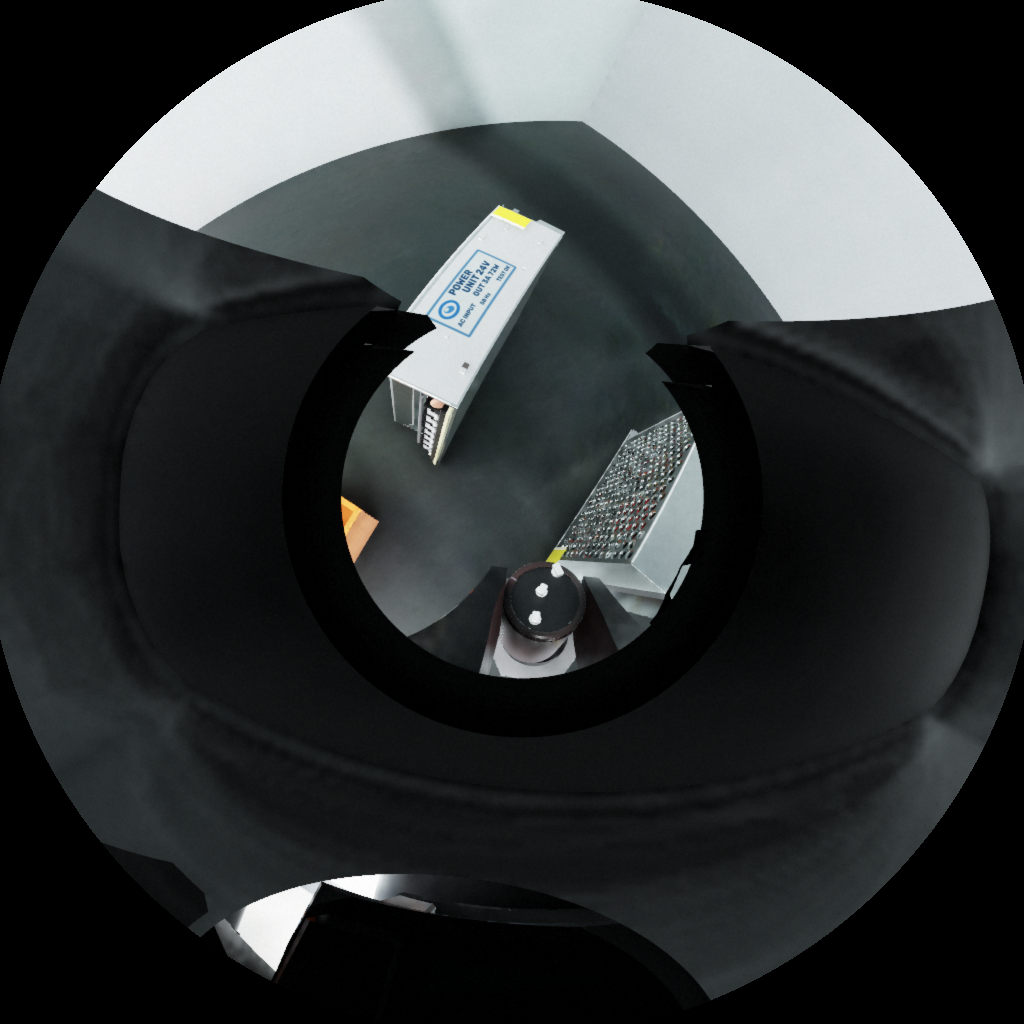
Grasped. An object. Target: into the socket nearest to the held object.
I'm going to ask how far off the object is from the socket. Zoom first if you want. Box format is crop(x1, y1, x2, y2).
crop(440, 560, 610, 730)
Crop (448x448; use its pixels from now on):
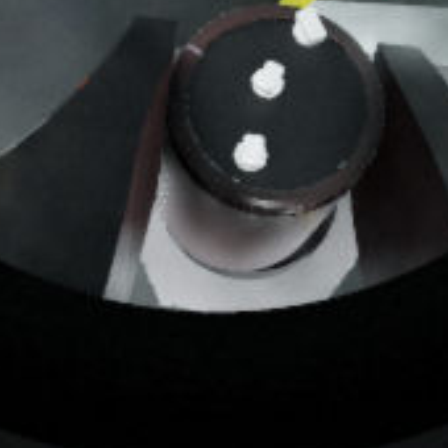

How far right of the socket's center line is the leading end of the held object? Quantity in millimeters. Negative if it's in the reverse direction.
-0.3

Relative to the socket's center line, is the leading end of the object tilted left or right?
left

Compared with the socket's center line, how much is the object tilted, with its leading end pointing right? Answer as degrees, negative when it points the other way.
-14.9

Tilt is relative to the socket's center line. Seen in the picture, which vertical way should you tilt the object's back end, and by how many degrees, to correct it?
Down, 17.4°

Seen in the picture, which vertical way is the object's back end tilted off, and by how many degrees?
Up, 17.4°
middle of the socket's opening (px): (246, 190)
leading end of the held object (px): (239, 193)
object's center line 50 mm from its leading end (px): (278, 101)
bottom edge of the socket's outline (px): (246, 279)
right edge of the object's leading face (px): (319, 197)
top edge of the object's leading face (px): (236, 117)
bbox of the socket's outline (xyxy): [157, 99, 338, 279]
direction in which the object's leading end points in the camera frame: [-0.05, 0.54, 0.84]

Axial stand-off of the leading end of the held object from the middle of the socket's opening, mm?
Can't tell exactly when looking along the axis: roughly 0 to 12 mm. A look from the side would settle it.
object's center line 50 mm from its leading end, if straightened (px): (172, 219)
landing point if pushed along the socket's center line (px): (244, 191)
